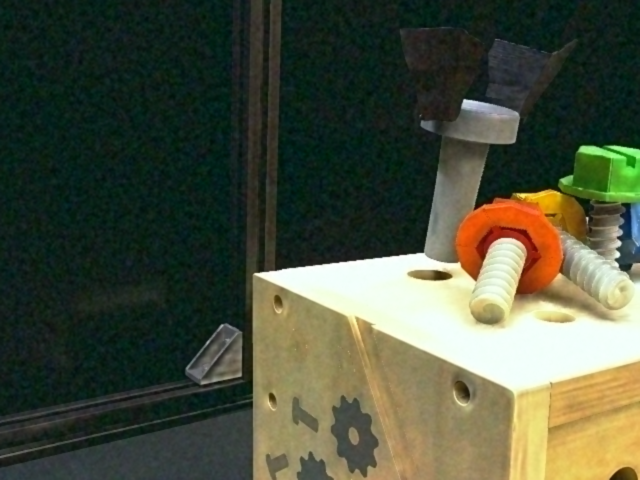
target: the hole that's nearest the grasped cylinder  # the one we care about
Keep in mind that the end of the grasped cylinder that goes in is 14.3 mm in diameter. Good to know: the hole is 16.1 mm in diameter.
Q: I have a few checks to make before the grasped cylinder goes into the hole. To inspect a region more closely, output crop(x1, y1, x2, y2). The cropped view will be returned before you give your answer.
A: crop(330, 110, 550, 330)
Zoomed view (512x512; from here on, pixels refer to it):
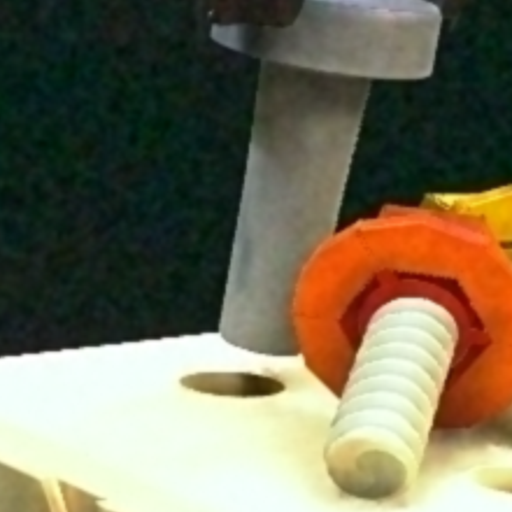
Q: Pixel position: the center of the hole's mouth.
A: [231, 383]
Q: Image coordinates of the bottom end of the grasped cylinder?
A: [263, 341]
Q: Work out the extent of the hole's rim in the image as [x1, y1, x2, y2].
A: [179, 371, 284, 396]
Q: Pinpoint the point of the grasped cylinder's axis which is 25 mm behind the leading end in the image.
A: [293, 186]
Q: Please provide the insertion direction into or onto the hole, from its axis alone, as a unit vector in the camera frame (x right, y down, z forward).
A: [-0.04, 0.98, 0.20]
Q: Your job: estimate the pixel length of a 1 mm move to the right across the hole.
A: 6.6
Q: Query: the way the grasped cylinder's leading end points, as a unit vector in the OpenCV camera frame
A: [-0.14, 0.95, 0.29]
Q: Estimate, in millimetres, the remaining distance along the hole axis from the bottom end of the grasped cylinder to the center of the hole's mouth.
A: 6 mm
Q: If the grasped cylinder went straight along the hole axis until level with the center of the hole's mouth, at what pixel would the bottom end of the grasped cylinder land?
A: [260, 379]
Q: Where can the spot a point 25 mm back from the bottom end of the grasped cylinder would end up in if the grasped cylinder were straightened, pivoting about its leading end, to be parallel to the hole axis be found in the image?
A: [274, 181]
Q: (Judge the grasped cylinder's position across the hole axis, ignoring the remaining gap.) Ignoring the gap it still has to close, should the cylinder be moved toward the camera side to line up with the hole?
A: Yes
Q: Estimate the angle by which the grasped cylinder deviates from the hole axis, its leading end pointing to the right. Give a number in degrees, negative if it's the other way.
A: -6.9
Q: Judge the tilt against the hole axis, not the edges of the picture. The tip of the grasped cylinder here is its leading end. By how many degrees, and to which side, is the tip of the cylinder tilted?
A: 6.9° to the left
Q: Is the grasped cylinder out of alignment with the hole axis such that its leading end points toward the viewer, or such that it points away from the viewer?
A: Away
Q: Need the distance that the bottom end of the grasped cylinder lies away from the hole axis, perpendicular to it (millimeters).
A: 6
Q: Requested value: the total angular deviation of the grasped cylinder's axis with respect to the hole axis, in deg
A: 8.3
